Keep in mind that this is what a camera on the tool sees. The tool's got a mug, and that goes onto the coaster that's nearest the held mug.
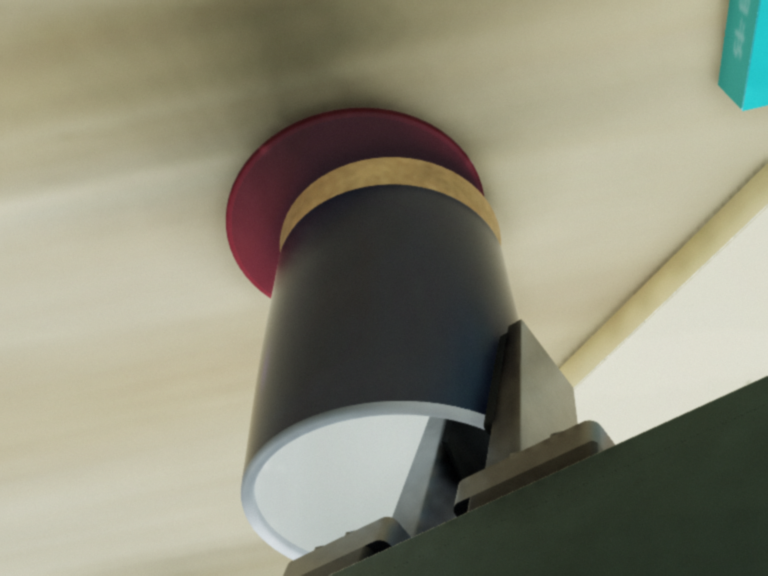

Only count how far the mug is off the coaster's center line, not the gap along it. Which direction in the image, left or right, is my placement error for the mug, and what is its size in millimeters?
Right, 10 mm
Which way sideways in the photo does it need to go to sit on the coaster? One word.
left
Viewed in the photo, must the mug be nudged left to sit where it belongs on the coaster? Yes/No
Yes
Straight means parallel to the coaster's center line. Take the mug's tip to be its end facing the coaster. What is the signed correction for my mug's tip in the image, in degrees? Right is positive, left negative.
-6°
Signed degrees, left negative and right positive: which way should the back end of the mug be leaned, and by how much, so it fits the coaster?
+6°
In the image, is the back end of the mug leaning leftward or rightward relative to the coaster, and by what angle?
Leftward, 6°
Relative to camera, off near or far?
Far
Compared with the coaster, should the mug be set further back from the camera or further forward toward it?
Further forward
